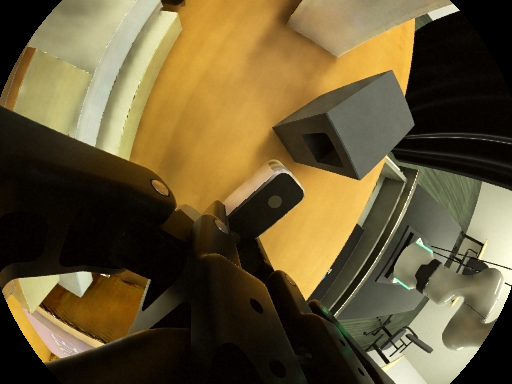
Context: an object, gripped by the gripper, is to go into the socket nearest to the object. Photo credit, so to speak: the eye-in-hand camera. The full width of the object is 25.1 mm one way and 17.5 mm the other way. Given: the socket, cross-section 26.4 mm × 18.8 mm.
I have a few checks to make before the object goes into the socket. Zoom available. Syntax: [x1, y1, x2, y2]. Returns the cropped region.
[170, 70, 350, 250]
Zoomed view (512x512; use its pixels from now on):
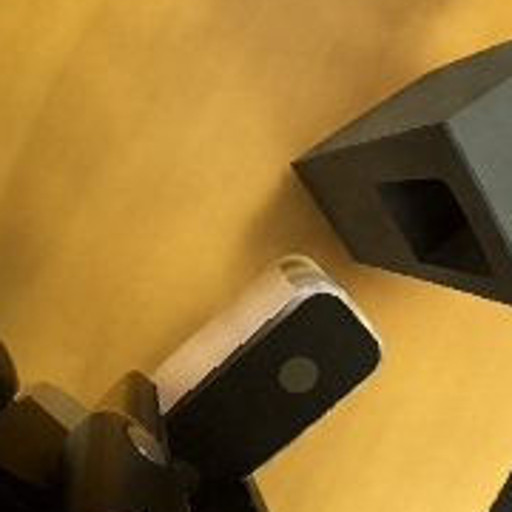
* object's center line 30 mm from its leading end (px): (208, 412)
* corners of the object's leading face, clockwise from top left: (300, 247), (333, 277), (395, 350), (351, 304)
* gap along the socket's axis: 20.2 mm
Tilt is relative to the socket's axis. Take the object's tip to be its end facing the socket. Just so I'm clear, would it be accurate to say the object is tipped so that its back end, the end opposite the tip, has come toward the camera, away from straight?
No
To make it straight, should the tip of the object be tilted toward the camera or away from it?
The tip should be tilted 11° away from the camera.
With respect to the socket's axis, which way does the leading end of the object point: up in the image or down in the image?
up
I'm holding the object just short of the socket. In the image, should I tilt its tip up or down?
Down
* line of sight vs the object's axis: 89°
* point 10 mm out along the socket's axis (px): (387, 259)
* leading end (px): (343, 293)
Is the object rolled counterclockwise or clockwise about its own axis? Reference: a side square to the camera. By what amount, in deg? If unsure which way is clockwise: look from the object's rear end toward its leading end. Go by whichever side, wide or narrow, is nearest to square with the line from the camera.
clockwise, 20°
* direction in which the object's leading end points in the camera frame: [0.73, -0.65, -0.18]
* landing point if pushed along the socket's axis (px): (434, 223)
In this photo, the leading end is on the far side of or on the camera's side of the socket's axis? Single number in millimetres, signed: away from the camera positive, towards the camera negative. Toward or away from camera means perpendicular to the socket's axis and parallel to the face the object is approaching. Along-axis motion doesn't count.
-2.3
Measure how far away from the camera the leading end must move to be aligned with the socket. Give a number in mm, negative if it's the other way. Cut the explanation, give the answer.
2.3
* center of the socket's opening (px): (430, 226)
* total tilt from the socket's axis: 11°
